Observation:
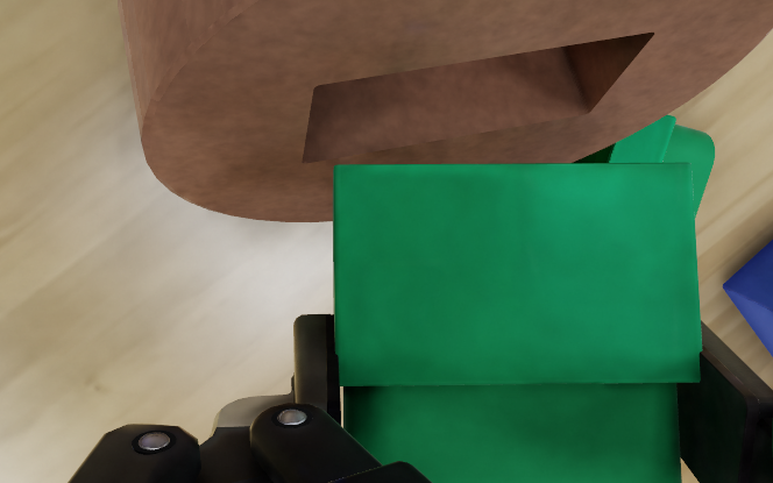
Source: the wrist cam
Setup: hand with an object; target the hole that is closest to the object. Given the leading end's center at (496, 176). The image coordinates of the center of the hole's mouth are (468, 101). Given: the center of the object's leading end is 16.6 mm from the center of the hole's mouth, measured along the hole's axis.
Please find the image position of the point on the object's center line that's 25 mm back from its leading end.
(500, 307)
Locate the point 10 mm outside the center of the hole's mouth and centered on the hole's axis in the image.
(483, 146)
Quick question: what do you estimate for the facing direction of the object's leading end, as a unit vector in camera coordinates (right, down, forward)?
[-0.01, -0.99, 0.12]
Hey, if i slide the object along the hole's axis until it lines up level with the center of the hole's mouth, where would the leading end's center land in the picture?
(472, 100)
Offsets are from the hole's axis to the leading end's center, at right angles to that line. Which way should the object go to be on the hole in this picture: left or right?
left
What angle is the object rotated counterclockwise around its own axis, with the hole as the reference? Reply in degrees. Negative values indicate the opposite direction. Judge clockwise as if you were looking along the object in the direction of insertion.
7
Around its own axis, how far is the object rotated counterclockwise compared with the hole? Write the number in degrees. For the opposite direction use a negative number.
7
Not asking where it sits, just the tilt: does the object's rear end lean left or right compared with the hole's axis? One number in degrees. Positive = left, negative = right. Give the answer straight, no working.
15
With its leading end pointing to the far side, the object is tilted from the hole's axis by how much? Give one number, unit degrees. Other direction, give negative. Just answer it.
-9
